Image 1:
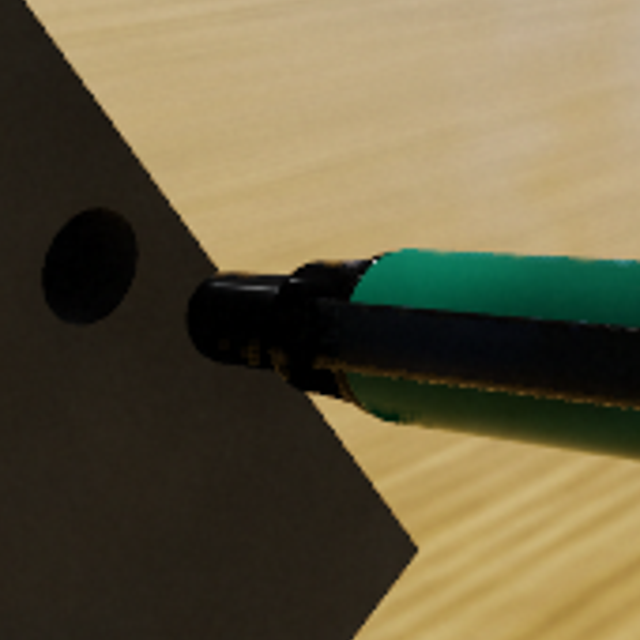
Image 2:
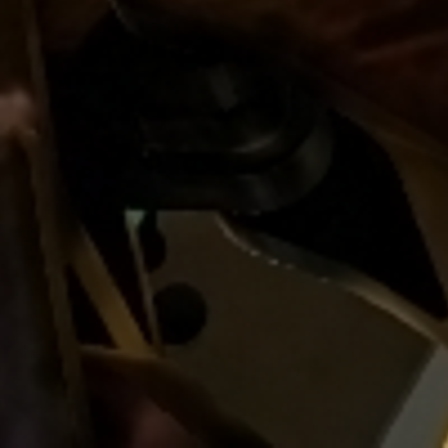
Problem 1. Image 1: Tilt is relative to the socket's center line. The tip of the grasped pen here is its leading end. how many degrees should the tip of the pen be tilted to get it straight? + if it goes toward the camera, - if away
+5.1°
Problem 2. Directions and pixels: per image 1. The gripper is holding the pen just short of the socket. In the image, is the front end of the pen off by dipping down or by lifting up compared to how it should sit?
down
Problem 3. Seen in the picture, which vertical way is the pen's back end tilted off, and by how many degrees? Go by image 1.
Up, 10.8°
